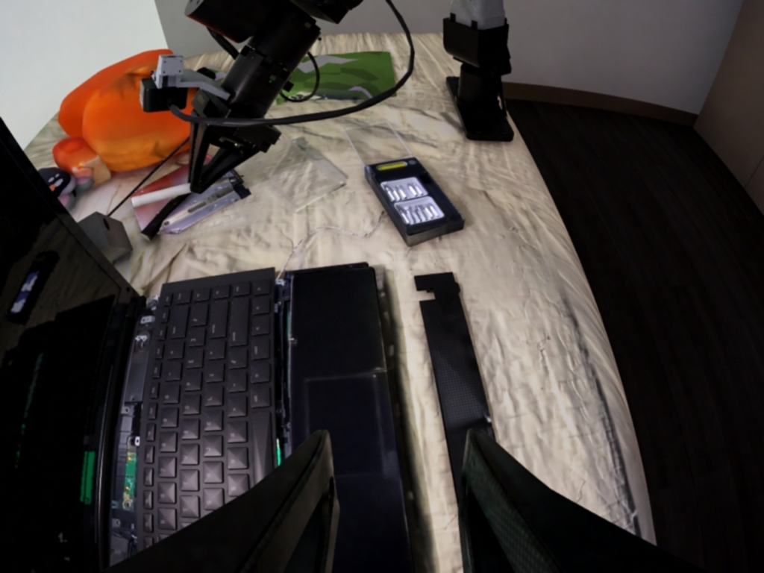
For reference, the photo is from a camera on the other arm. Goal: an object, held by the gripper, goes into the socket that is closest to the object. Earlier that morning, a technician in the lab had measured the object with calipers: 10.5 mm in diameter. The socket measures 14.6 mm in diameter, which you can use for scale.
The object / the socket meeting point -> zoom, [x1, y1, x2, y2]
[80, 160, 180, 260]
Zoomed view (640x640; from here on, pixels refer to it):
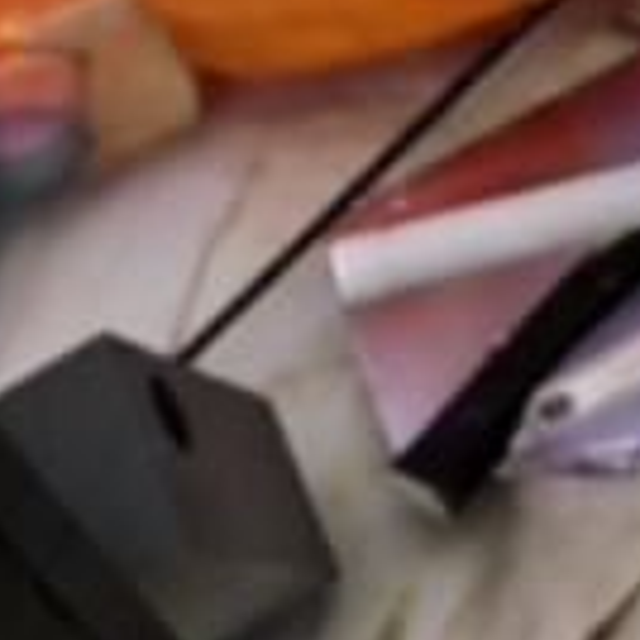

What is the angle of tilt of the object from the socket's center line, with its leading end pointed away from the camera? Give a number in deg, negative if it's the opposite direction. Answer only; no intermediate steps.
-11

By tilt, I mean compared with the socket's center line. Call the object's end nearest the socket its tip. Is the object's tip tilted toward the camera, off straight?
Yes.

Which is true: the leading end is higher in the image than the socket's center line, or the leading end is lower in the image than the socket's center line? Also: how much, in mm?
Higher, 7 mm

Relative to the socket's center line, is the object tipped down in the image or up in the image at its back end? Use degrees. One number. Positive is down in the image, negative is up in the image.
+12

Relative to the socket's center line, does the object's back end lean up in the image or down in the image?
Down

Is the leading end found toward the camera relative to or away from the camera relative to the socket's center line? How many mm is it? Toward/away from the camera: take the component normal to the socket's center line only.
Hard to tell from this view: probably between 5 mm toward and 8 mm away. A closer look or another angle would help.

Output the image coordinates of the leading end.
[334, 275]

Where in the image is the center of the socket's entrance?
[171, 414]

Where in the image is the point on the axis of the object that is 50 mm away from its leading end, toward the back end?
[621, 200]

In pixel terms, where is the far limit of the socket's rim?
[180, 408]

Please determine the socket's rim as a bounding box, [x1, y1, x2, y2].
[150, 373, 191, 455]

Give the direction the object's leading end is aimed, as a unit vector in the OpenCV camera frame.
[-0.79, 0.29, -0.54]

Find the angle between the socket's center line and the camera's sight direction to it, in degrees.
75°

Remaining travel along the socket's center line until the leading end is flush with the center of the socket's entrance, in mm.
36 mm

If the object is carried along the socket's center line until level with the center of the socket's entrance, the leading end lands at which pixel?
[152, 377]
